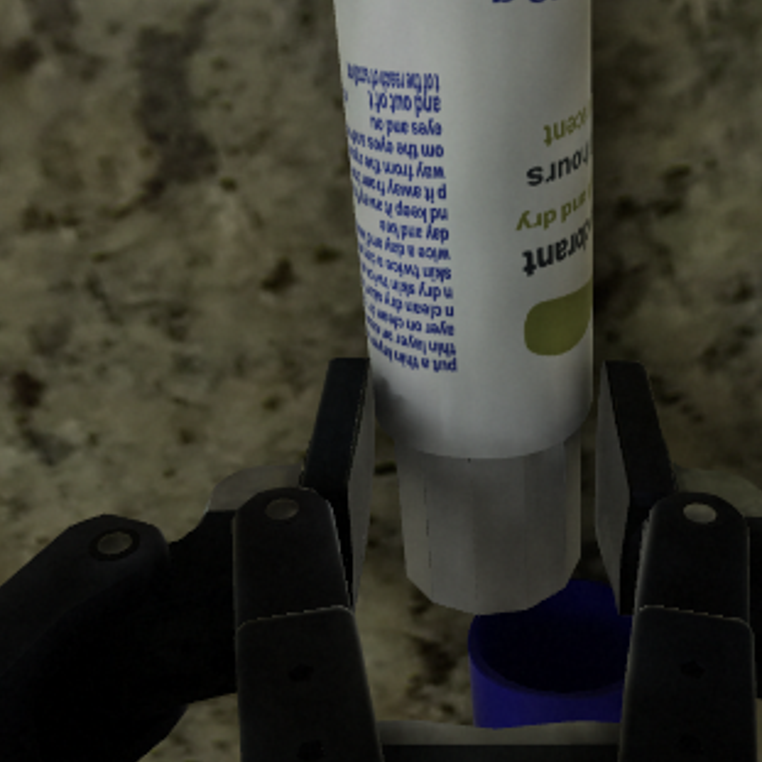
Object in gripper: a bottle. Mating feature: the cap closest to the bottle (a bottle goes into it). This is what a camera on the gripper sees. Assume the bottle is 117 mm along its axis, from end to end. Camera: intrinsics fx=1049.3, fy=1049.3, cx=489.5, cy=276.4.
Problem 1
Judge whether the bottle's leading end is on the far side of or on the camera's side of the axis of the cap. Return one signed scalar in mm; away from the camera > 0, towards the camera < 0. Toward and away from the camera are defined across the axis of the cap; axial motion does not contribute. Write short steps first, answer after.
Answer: Leading end at [491, 550], cap at [563, 632]
Gap along the axis ≈ 20.4 mm
Pushed straight in, it lands at [494, 643]
Its miss has a component of 10.2 px towards the camera
Scale that way ≈ 3.38 px/mm
Offset = 10.2 / 3.38 = 3.0 mm
So: -3.0
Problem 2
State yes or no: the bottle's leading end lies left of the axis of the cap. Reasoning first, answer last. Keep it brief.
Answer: Leading end at [491, 550], cap at [563, 632]
Gap along the axis ≈ 20.4 mm
Pushed straight in, it lands at [494, 643]
Its miss has a component of 68.4 px left
Scale that way ≈ 5.23 px/mm
Offset = 68.4 / 5.23 = 13.1 mm
So: yes
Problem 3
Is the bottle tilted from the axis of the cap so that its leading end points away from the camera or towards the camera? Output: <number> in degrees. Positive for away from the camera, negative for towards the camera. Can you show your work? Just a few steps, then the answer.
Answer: If it were straight, the bottle would be seen about 57° from end-on
It's seen about 49° from end-on
Its rear end leans 57 - 49 = 8° towards the camera, so its leading end points away from the camera
So: 8
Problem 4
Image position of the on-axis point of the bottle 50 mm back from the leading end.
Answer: [479, 310]
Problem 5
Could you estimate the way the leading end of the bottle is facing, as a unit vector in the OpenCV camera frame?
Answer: [0.04, 0.90, 0.44]
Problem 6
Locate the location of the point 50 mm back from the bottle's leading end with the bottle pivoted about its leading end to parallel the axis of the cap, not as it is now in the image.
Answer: [481, 295]
